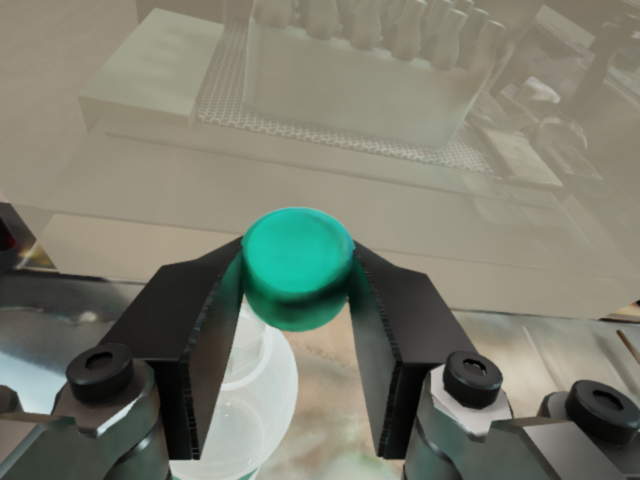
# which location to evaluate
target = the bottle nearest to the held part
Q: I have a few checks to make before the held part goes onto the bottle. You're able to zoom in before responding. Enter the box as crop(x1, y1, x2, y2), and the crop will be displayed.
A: crop(90, 130, 440, 480)
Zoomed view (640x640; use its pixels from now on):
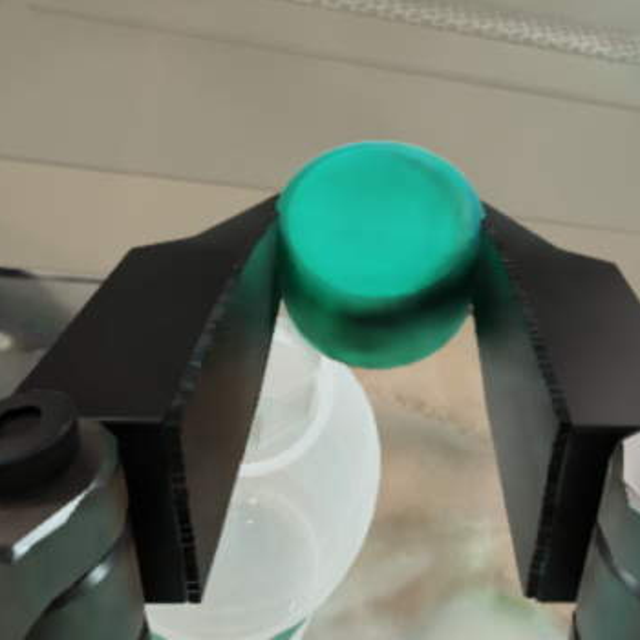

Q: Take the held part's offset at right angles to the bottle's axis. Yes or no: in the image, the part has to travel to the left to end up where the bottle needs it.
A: Yes

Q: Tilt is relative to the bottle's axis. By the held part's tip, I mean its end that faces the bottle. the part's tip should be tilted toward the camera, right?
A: yes

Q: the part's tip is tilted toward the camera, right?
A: no

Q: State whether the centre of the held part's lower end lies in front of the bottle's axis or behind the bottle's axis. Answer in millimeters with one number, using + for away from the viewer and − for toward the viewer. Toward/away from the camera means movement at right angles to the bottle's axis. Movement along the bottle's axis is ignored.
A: +6.9

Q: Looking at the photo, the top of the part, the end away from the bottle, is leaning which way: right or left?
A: left

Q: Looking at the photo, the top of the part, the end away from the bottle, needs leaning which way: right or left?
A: right
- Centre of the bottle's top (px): (253, 344)
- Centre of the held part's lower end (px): (378, 278)
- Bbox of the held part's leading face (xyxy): [281, 202, 473, 370]
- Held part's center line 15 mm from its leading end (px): (380, 225)
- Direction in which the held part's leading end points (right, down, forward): [-0.07, 0.60, 0.79]
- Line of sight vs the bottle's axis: 29°
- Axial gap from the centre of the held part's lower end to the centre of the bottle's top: 16.1 mm
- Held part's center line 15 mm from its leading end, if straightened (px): (398, 219)
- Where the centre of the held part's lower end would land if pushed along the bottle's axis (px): (361, 329)
